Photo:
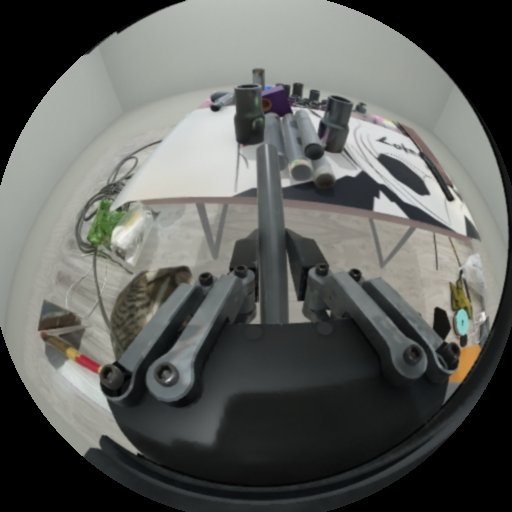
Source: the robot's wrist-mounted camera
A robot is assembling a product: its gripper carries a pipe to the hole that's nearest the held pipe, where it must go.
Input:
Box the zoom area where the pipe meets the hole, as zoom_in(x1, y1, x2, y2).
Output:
zoom_in(170, 30, 340, 200)
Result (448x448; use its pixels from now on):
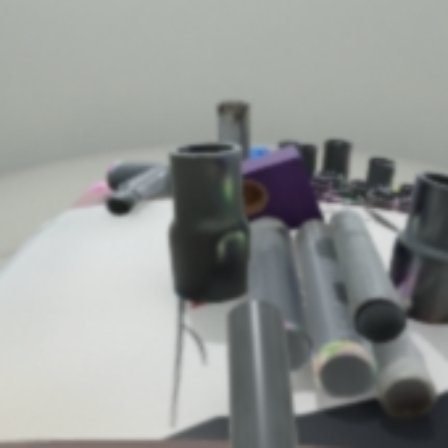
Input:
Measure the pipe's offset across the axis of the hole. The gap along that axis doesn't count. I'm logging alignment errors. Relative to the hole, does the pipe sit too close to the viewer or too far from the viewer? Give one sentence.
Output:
It sits too close to the viewer.
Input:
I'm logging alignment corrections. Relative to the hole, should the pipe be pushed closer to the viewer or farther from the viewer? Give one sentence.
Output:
It should be pushed farther from the viewer.
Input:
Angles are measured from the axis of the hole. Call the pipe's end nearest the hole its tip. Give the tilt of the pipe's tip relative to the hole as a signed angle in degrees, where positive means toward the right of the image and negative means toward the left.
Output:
-3°
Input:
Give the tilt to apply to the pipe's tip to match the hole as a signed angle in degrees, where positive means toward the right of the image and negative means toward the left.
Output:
+3°
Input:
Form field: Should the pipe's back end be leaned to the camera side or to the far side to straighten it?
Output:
The back end should be leaned 14° to the camera side.
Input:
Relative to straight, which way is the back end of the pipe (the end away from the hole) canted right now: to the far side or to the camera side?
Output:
Far side
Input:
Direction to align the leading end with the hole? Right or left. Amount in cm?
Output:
0.4 cm left
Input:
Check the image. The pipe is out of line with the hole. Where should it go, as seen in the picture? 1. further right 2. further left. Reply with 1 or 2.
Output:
2
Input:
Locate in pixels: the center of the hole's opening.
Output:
(246, 197)
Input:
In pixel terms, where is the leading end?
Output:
(255, 319)
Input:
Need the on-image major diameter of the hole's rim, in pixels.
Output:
34
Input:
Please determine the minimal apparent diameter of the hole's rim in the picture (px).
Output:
29
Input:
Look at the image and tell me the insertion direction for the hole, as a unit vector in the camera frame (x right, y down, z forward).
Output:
[0.04, -0.91, 0.42]
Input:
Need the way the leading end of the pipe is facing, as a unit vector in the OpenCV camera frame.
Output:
[-0.02, -0.98, 0.19]
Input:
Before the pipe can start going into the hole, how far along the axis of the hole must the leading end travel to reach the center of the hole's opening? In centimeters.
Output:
Unclear from this far: probably 13.4 to 16.6 cm. A closer look would settle it.
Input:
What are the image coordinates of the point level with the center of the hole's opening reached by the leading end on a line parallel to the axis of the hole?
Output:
(253, 188)
